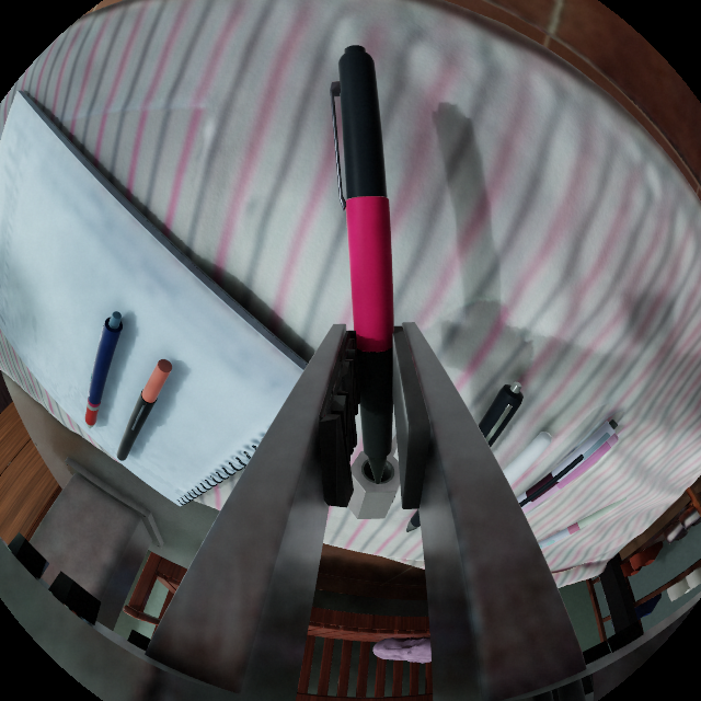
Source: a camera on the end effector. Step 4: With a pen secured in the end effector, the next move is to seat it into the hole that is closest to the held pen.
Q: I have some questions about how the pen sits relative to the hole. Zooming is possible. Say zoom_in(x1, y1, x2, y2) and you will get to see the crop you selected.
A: zoom_in(310, 380, 460, 530)
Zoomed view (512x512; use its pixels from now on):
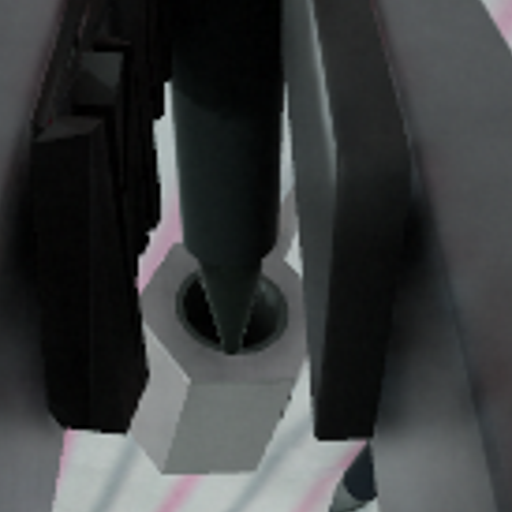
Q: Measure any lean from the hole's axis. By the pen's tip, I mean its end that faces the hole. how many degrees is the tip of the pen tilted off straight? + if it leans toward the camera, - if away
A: +5°
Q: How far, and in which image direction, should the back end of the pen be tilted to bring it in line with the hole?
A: 12° to the right
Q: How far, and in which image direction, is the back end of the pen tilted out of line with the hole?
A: 12° to the left
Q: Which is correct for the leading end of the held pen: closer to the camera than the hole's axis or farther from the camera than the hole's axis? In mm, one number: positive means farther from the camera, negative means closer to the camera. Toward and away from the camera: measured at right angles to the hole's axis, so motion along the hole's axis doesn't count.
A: -7.1
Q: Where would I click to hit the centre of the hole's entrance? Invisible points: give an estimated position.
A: [232, 307]
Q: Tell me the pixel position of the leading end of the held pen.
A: [231, 348]
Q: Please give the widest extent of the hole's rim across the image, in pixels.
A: 99
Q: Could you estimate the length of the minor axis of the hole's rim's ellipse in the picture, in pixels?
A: 76
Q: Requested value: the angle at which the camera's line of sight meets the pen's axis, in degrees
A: 43
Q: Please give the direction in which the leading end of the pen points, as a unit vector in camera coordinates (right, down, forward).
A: [0.06, 0.93, 0.36]
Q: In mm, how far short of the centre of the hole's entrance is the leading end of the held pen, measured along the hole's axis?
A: 2.1 mm
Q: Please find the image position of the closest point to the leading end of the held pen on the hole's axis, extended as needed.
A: [235, 296]
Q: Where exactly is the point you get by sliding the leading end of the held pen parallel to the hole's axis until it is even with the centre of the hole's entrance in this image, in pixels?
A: [228, 358]
